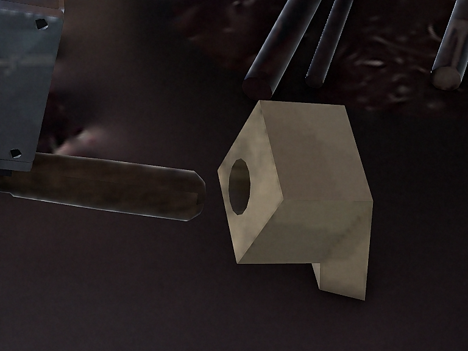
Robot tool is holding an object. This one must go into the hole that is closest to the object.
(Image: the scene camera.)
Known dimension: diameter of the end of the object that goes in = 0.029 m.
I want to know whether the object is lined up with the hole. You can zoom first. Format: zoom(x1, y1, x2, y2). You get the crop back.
zoom(0, 70, 270, 340)
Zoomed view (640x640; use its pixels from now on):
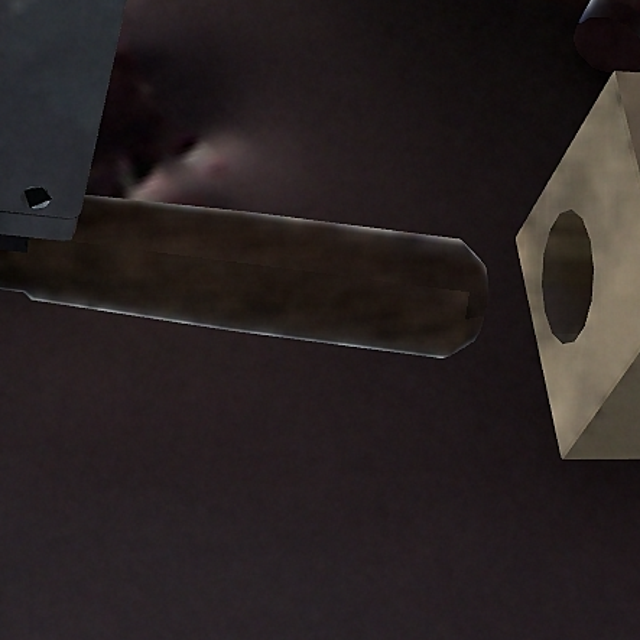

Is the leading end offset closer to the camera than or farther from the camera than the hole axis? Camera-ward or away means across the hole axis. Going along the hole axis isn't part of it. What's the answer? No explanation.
Farther

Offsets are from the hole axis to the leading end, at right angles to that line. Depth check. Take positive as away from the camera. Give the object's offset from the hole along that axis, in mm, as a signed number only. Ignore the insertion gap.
+11

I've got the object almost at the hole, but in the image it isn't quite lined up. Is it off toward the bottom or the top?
bottom

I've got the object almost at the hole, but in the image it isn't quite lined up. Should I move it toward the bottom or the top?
top

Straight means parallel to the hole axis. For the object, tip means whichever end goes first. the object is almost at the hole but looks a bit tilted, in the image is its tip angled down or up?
its tip is angled down.

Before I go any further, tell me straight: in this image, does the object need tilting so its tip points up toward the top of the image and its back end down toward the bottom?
Yes
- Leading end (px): (475, 301)
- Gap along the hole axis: 19 mm
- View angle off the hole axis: 67.4°
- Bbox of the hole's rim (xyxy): [541, 210, 593, 343]

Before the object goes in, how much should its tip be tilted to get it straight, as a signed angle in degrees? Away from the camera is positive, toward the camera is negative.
+3.5°

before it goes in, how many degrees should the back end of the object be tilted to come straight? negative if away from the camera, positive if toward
+3.5°
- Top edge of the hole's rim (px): (568, 209)
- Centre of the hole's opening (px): (567, 276)
